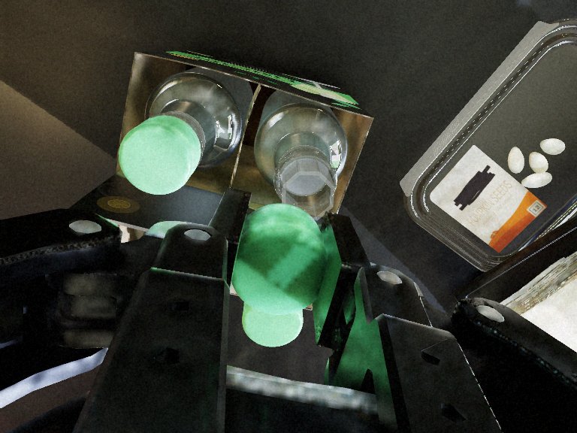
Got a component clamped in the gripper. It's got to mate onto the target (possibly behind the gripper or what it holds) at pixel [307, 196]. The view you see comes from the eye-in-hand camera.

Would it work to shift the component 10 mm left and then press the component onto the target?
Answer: No. That move goes the wrong way. Tilt the component's rear end 4° farther from the camera, pivoting on its leading end. Shift the component 10 mm right. Then guide it straight on.

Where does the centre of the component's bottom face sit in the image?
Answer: (279, 244)

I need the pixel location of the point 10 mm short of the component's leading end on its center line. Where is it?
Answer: (279, 258)

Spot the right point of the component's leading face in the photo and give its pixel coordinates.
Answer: (322, 241)

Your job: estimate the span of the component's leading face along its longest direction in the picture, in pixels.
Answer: 86

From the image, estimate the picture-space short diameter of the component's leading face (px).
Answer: 79

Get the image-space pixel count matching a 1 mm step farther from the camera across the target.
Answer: 2.6

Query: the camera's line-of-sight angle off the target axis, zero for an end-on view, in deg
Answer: 21

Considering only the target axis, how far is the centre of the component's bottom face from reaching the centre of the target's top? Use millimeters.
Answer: 34 mm

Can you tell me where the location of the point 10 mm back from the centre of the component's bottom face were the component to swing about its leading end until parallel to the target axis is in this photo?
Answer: (278, 261)

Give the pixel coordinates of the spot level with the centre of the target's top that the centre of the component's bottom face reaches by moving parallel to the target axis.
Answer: (280, 201)
